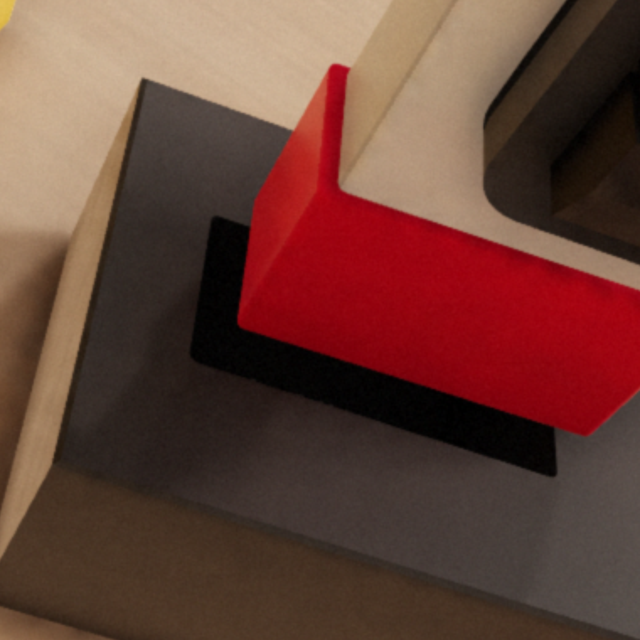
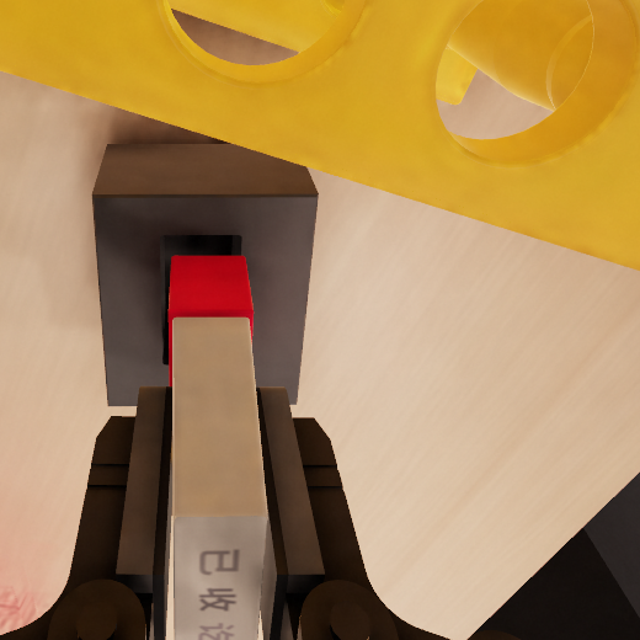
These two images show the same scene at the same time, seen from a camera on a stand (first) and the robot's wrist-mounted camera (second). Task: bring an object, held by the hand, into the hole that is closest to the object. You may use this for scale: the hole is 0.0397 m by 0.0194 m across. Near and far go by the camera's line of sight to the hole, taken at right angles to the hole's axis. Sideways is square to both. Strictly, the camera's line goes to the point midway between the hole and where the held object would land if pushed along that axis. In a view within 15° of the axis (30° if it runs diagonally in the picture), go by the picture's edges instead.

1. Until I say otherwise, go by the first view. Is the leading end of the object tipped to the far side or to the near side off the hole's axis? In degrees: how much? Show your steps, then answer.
Leading end at [416, 317]
10 mm back along its center line: [461, 259]
If it were straight, that would be at [464, 259]
The difference has a component of 1.3 px to the near side
At about 6.84 px/mm, that's 1.3 / 6.84 = 0.2 mm
Its tail end leans asin(0.2 / 10) = 1° that way, so its leading end points to the far side
=> far side, 1 degree

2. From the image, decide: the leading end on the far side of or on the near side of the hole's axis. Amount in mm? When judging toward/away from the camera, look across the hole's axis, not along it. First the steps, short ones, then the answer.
The first view: leading end at [416, 317], hole at [380, 342]
The second view: leading end at [207, 320], hole at [200, 303]
Let g be the gap along the axis, d the offset away from the first view's camera, and s the offset to the right in the first view
s ≈ 1.2 mm
In the first view it looks 4.4 mm out along the axis: 0.7 g + 0.72 d = 4.4
In the second view it looks 1.6 mm across the axis (right is positive): 0.86 d - 0.5 s = 1.6
Solving: g = 3.7 mm, d = 2.6 mm
=> far side, 2.6 mm

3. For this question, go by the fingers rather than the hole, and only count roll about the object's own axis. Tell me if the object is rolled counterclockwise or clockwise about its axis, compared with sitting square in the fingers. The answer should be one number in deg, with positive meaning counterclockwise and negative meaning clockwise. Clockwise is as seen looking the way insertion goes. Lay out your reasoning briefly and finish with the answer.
Across its leading end, its midline runs from [244, 261] to [583, 370]
Square in the fingers, that would run from [244, 260] to [583, 372]
So it's rolled about 1° counterclockwise
=> 1

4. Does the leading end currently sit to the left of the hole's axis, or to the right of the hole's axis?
right
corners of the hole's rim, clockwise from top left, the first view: [212, 213], [547, 328], [557, 479], [188, 359]
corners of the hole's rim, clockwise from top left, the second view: [159, 235], [242, 234], [236, 364], [162, 365]
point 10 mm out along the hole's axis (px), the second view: [201, 330]
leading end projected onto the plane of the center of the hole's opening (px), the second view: [206, 310]
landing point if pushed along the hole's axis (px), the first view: [399, 337]

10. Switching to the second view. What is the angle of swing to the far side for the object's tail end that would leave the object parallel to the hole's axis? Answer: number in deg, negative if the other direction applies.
1

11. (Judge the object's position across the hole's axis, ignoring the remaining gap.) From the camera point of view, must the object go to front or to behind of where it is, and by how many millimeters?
To front, 2.3 mm
